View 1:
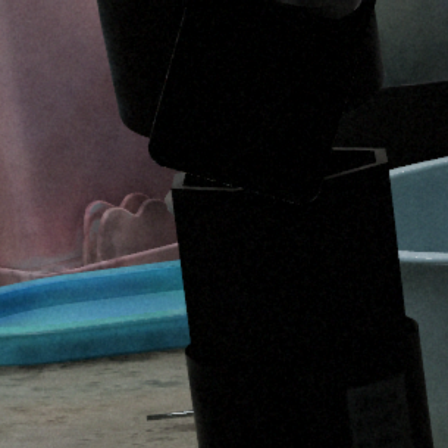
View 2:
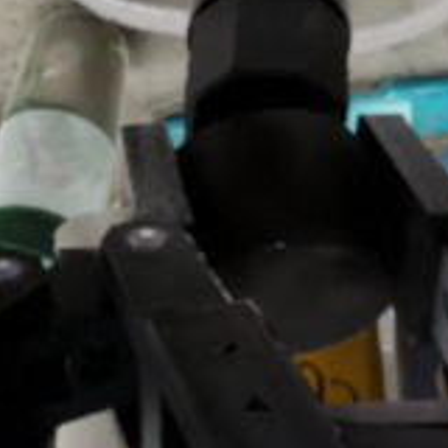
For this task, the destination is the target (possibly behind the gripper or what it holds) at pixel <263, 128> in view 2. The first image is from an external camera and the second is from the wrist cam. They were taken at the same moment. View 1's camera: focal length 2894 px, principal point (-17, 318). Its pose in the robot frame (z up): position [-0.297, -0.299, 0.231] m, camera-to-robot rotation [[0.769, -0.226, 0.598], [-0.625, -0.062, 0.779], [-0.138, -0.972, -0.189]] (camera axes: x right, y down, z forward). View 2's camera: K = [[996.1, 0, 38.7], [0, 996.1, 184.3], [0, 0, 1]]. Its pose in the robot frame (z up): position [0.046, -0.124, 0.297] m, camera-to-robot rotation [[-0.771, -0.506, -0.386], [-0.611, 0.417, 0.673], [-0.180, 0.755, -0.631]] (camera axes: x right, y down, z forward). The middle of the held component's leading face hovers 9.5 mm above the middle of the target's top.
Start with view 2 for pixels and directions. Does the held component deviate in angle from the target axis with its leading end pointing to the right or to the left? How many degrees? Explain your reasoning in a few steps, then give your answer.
Leading end at (258, 177)
20 mm back along its center line: (279, 276)
If it were straight, that would be at (253, 274)
The difference has a component of 26.1 px to the right
At about 6.63 px/mm, that's 26.1 / 6.63 = 3.9 mm
Its back end leans asin(3.9 / 20) = 11° that way, so its leading end points to the left
So: 11 degrees left
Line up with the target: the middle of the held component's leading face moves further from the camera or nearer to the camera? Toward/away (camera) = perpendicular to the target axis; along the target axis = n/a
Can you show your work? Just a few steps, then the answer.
View 2: leading end at (258, 177), target at (263, 128)
View 1: leading end at (252, 96), target at (278, 168)
Let g be the gap along the axis, d the offset away from view 2's camera, and s the offset to the right in view 2
s ≈ -0.3 mm
In view 2 it looks 8.4 mm out along the axis: 0.72 g + 0.7 d = 8.4
In view 1 it looks -2.2 mm across the axis (right is positive): -1.0 d = -2.2
Solving: g = 9.5 mm, d = 2.2 mm
So: Nearer
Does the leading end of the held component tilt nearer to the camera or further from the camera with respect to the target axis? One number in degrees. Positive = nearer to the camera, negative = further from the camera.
2
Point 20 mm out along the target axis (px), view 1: (259, 11)
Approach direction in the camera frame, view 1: [0.14, 0.97, 0.19]
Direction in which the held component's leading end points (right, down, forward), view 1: [0.18, 0.91, 0.37]
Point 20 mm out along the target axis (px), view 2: (258, 218)
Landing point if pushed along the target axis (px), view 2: (261, 136)
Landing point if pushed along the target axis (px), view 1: (261, 170)
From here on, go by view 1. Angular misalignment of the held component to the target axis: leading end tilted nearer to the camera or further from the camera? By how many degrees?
11 degrees further
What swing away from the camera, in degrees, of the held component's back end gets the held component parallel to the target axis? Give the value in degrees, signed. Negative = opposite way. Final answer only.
11
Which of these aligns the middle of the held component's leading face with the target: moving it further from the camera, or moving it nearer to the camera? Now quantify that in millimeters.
0.3 mm nearer
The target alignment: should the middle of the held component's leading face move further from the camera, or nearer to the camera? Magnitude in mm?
0.3 mm nearer
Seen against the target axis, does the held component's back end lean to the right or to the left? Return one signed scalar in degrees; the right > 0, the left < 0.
-2
